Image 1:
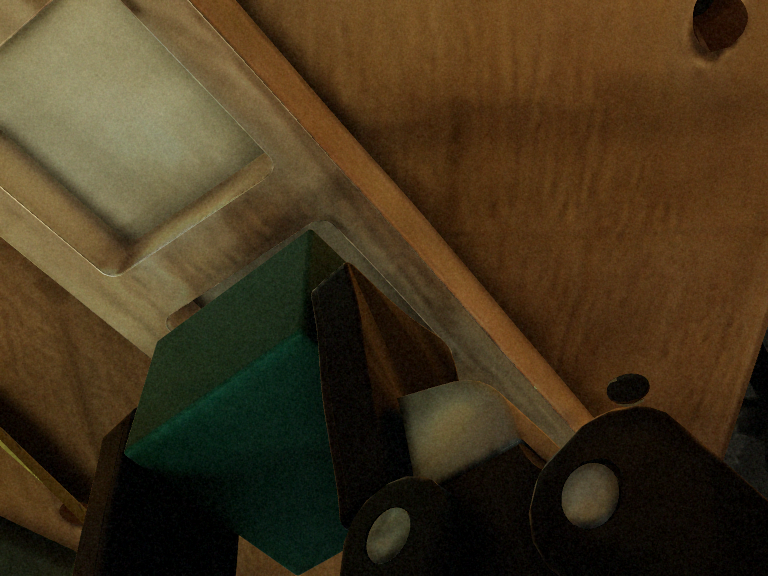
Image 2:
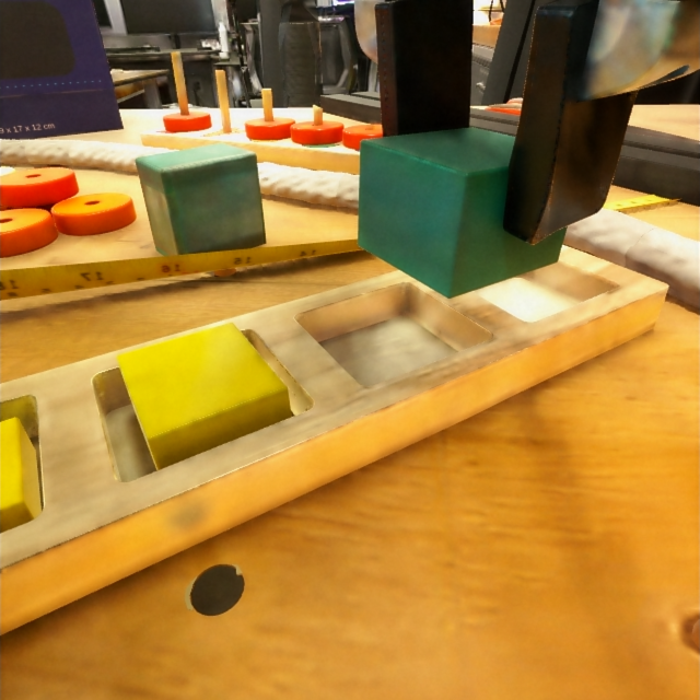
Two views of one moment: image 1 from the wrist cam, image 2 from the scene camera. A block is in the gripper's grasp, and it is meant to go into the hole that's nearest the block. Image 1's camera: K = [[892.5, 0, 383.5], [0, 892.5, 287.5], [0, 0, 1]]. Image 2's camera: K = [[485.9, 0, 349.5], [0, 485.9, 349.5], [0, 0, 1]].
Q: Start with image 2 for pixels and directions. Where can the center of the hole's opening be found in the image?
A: (389, 325)
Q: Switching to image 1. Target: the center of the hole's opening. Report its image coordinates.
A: (311, 339)
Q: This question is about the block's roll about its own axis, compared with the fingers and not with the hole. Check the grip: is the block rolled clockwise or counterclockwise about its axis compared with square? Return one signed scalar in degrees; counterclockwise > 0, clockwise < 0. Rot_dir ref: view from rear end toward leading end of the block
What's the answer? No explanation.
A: 1.4
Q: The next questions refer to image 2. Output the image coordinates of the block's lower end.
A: (454, 254)
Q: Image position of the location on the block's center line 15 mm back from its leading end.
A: (464, 189)
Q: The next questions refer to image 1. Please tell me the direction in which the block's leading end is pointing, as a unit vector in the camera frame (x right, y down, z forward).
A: [-0.01, -0.57, 0.82]
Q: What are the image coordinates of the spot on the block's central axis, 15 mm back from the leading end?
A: (302, 421)
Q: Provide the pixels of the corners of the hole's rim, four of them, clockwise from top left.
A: (159, 321), (325, 213), (457, 356), (300, 441)
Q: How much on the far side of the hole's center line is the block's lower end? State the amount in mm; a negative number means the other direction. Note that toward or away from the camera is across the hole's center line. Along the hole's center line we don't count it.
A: -14.7
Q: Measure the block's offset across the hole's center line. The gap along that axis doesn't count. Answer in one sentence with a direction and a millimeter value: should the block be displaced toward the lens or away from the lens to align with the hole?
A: It should be displaced 14.7 mm away from the lens.
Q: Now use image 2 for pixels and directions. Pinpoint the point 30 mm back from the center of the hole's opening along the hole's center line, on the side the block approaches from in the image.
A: (393, 212)
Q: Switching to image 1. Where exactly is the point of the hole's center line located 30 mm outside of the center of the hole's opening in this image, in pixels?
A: (301, 464)
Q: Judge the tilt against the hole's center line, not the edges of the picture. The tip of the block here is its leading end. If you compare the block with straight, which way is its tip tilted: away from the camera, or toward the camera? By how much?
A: Away from the camera, 2.3 degrees
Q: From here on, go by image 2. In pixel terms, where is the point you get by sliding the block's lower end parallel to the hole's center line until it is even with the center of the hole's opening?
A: (446, 330)
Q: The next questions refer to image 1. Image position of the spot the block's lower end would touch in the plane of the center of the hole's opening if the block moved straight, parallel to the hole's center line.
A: (314, 275)
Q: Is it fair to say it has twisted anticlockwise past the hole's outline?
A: Yes
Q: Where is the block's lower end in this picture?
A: (308, 354)
